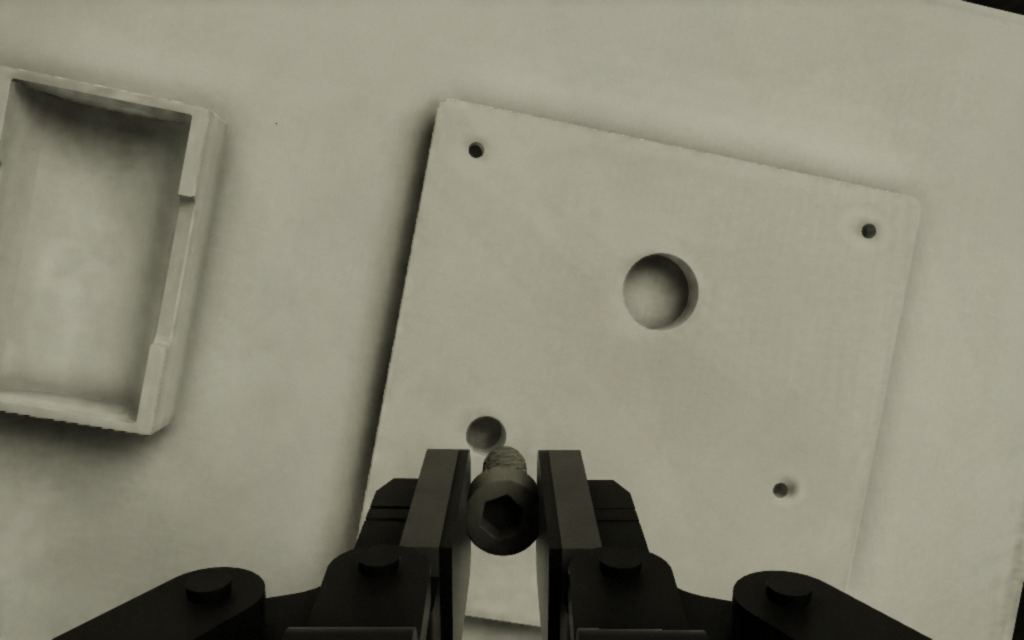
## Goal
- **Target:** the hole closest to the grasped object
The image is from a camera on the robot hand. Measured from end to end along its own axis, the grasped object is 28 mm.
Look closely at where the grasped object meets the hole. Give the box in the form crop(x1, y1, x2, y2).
crop(440, 420, 580, 560)
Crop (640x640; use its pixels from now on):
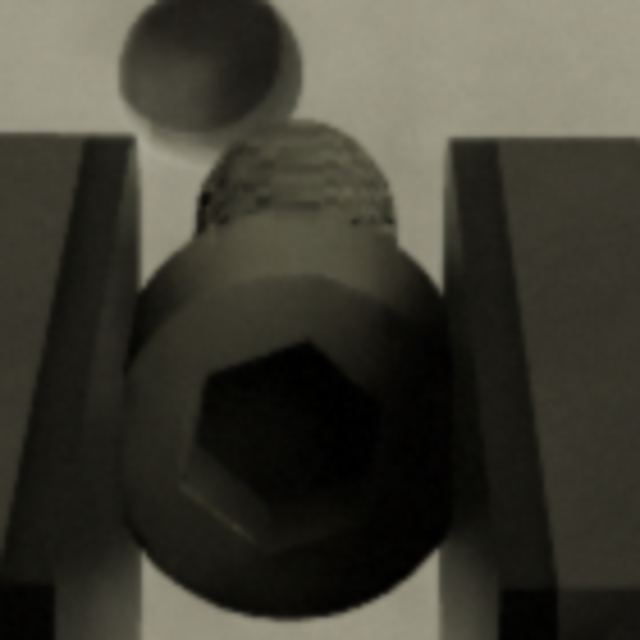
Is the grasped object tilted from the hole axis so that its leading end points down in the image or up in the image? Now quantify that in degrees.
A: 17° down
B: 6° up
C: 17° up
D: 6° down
B
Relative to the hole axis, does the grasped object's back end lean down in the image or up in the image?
Down
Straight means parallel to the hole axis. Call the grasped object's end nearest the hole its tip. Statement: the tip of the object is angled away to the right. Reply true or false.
true
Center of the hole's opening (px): (209, 75)
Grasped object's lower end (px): (296, 217)
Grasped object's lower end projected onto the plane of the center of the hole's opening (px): (223, 82)
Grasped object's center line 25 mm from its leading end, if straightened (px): (370, 353)
